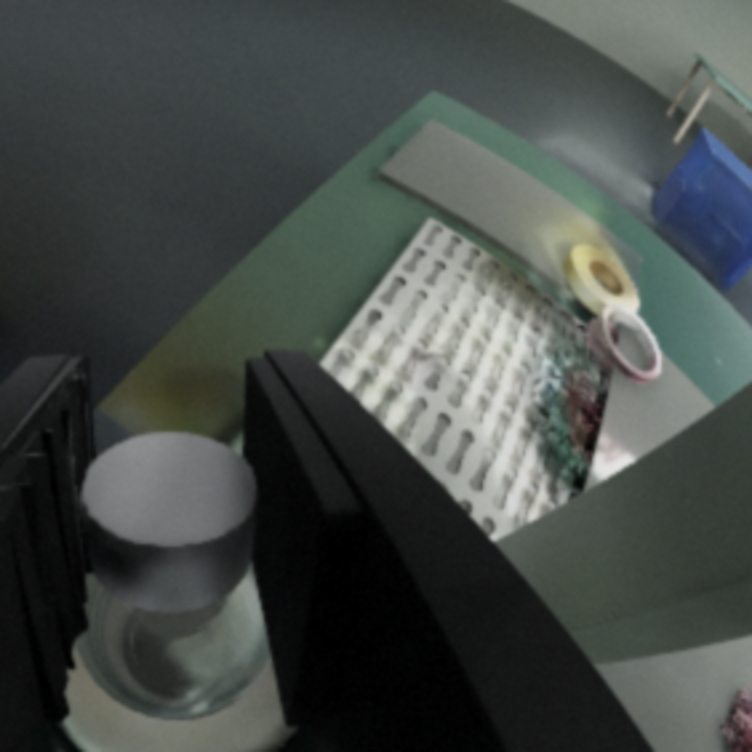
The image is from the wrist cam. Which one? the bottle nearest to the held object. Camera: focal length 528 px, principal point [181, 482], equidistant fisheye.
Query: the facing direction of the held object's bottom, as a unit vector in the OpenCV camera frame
[0.00, 0.77, 0.64]
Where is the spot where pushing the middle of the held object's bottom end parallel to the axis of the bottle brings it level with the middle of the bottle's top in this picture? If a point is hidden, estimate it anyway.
[171, 568]
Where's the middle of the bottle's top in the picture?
[175, 570]
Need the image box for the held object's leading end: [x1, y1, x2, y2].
[89, 496, 251, 616]
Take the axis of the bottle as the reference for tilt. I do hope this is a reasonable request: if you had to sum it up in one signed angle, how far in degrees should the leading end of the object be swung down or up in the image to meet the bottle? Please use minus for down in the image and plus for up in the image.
+28.7°
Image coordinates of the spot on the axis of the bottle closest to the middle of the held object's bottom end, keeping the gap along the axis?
[174, 551]
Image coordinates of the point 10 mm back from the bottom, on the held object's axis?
[169, 502]
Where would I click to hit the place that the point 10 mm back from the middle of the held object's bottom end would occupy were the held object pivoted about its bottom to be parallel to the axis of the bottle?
[169, 532]
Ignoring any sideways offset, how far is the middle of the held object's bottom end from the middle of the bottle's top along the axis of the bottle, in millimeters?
Hard to tell when looking along the axis: probably 8 to 19 mm. A look from the side would help.
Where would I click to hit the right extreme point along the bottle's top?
[237, 569]
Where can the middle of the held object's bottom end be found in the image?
[170, 550]
